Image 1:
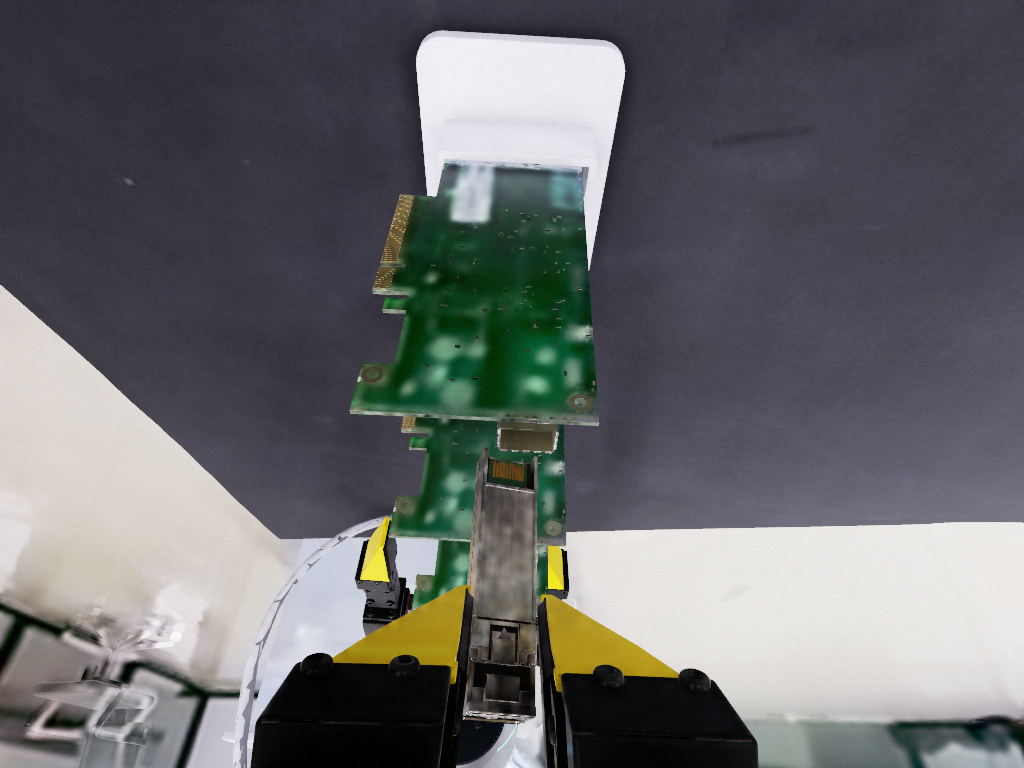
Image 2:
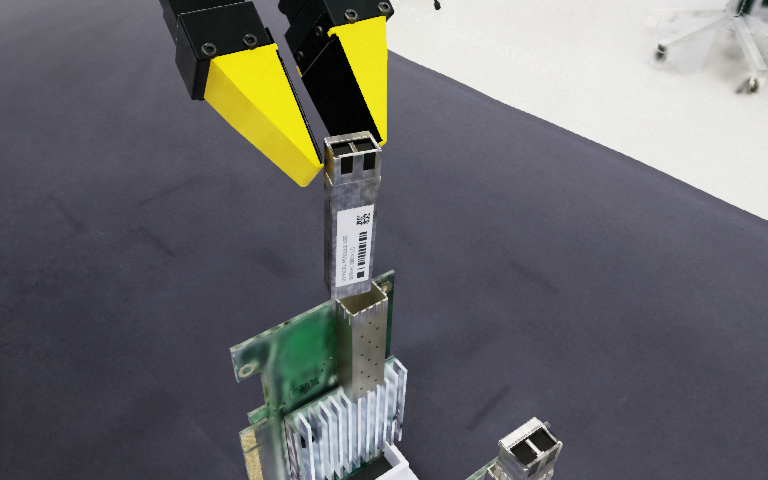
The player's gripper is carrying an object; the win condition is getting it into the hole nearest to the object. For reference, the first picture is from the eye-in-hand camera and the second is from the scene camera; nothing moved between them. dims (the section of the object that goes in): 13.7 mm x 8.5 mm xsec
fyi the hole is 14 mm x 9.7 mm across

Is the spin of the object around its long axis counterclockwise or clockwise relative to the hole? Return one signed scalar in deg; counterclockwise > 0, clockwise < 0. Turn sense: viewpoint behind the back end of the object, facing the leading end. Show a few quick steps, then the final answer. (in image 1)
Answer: Across its leading end, its midline runs from [480, 452] to [533, 461]
Matched to the hole, that would run from [480, 455] to [534, 458]
So it's rolled about 15° clockwise
Answer: -15
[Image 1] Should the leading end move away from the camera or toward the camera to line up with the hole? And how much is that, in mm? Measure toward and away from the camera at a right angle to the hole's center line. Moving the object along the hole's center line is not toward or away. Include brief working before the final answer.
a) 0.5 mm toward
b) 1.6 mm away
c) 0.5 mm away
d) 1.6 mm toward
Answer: Image 1: leading end at [507, 457], hole at [527, 440]
Image 2: leading end at [347, 287], hole at [361, 297]
Let g be the gap along the axis, d the offset away from image 1's camera, and s the offset to the right in image 1
s ≈ -4.9 mm
In image 1 it looks 4.3 mm out along the axis: 0.83 g + 0.55 d + 0.01 s = 4.3
In image 2 it looks 3.2 mm out along the axis: 0.69 g - 0.59 d + 0.43 s = 3.2
Solving: g = 6.3 mm, d = -1.6 mm
Answer: b
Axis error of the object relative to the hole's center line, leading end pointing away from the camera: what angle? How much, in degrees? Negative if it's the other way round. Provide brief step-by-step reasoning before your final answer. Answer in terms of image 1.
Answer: Leading end at [507, 457]
50 mm back along its center line: [496, 680]
If it were straight, that would be at [495, 677]
The difference has a component of 3.4 px away from the camera
At about 1.17 px/mm, that's 3.4 / 1.17 = 2.9 mm
Its back end leans asin(2.9 / 50) = 3° that way, so its leading end points toward the camera
Answer: -3
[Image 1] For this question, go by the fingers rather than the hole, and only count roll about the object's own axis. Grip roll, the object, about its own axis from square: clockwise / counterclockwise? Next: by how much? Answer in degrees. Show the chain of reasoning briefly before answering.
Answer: Across its leading end, its midline runs from [480, 452] to [533, 461]
Square in the fingers, that would run from [480, 455] to [534, 458]
So it's rolled about 14° clockwise
Answer: 14 degrees clockwise
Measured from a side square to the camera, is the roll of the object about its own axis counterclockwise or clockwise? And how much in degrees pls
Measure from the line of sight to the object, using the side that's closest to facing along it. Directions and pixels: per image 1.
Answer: 15 degrees clockwise
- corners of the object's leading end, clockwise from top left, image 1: [485, 444], [538, 453], [528, 468], [476, 460]
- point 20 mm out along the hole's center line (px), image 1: [525, 511]
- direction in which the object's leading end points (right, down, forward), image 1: [0.04, -0.81, 0.58]
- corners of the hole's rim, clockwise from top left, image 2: [336, 297], [370, 280], [387, 297], [352, 315]
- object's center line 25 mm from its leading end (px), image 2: [349, 232]
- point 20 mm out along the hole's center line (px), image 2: [362, 253]
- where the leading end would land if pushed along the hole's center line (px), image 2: [347, 300]
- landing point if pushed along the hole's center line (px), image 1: [508, 436]
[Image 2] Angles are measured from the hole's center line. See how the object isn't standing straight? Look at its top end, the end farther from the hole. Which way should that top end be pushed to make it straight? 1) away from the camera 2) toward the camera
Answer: 1
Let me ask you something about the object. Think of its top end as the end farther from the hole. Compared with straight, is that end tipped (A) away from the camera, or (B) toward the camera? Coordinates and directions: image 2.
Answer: B
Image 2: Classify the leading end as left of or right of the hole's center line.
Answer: left
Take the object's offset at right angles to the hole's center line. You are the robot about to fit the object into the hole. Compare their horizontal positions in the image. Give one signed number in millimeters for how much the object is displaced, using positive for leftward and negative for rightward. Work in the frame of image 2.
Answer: +4.9 mm
